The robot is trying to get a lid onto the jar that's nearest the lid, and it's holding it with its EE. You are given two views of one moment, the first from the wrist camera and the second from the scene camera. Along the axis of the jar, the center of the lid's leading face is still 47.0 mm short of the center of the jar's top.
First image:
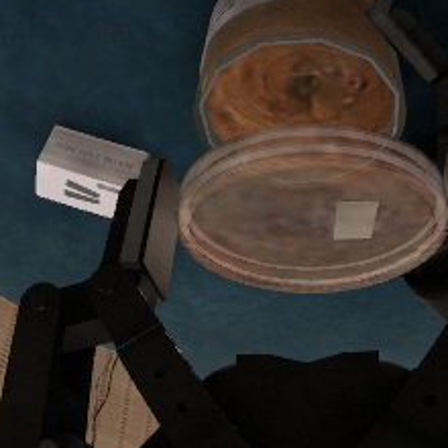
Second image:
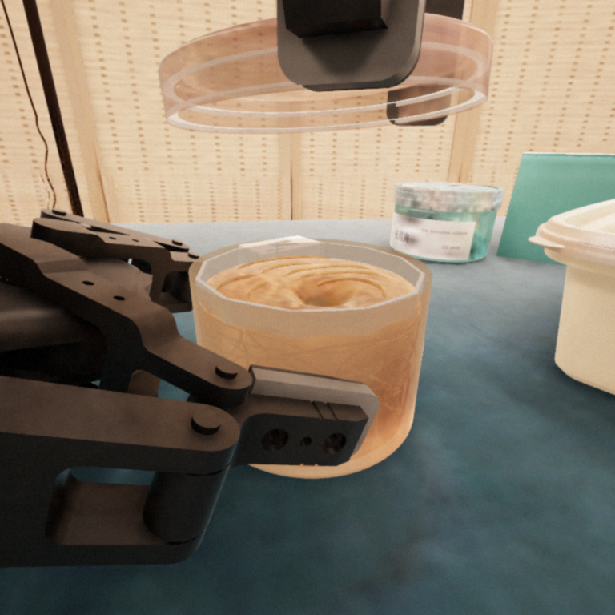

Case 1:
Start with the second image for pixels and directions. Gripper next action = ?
Tilt the lid's tail end 4° right and 2° towards the camera, pivoting on its leading end. Move the lid 2.9 mm left and 5.7 mm away from the camera. Then guide it straight on.
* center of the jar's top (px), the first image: [300, 120]
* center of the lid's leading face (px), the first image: [312, 209]
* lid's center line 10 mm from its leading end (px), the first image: [313, 236]
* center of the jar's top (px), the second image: [310, 267]
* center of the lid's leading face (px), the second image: [323, 118]
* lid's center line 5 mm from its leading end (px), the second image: [322, 98]
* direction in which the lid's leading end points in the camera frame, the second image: [0.06, 0.93, 0.36]
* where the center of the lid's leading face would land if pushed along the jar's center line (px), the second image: [318, 272]
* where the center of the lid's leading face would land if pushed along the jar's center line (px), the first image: [310, 110]
